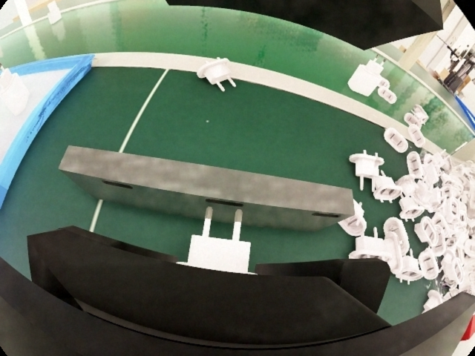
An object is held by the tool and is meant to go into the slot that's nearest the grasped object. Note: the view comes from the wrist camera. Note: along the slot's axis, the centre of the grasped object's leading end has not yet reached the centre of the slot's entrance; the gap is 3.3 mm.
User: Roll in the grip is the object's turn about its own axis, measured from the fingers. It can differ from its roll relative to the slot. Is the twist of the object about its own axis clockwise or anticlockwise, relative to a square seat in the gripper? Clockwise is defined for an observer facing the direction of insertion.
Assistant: anticlockwise

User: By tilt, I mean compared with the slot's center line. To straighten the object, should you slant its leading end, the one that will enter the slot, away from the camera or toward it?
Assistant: away

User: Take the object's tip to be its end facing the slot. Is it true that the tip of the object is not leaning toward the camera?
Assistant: No

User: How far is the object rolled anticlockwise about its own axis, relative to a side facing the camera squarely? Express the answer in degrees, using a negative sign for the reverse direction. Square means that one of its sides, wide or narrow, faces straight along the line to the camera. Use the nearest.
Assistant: 16

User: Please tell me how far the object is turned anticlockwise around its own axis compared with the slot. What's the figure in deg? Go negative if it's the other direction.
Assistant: 19

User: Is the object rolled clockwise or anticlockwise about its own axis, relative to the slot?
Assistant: anticlockwise
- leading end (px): (224, 208)
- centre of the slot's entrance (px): (224, 202)
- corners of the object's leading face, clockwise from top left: (206, 205), (241, 209), (242, 210), (208, 207)
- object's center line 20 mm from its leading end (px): (219, 242)
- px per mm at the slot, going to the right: 1.7
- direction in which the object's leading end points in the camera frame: [0.12, -0.93, 0.34]
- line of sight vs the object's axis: 79 degrees
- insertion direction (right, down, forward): [0.09, -0.89, 0.44]
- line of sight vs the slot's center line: 72 degrees
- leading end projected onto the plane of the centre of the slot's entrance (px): (225, 202)
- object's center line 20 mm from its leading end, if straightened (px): (220, 242)
